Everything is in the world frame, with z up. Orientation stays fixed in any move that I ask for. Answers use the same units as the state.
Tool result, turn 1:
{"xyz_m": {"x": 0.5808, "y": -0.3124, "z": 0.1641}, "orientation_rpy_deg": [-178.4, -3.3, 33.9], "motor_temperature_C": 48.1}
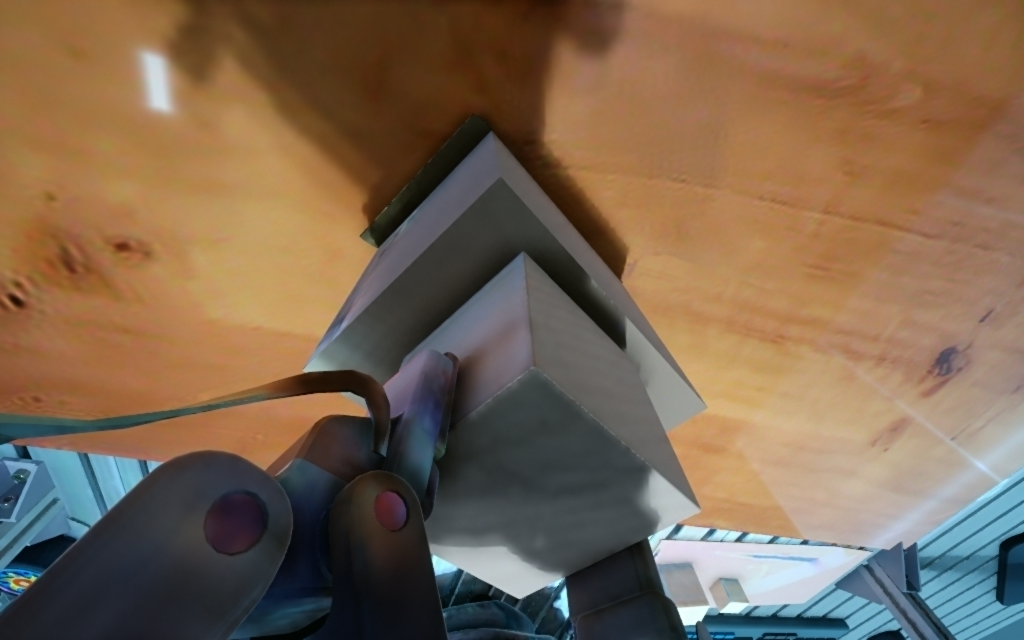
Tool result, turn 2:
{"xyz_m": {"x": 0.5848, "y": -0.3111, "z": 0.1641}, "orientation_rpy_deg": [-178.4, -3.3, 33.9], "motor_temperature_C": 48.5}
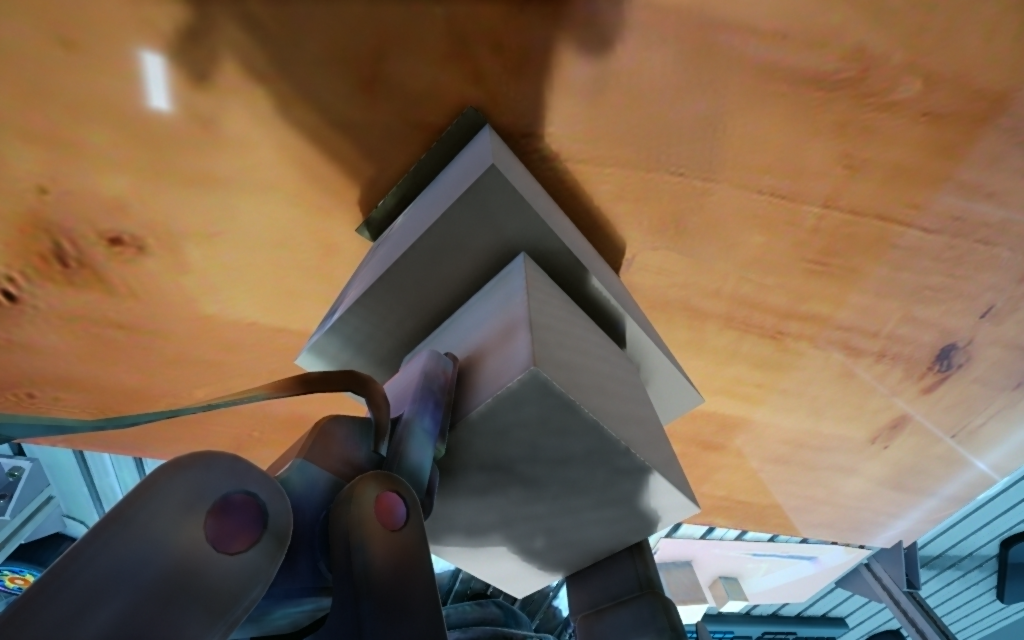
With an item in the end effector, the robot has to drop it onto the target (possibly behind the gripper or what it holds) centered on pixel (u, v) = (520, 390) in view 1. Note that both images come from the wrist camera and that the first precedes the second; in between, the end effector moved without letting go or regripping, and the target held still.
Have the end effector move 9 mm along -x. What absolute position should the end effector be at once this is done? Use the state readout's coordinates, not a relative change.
{"x": 0.5758, "y": -0.3111, "z": 0.1641}
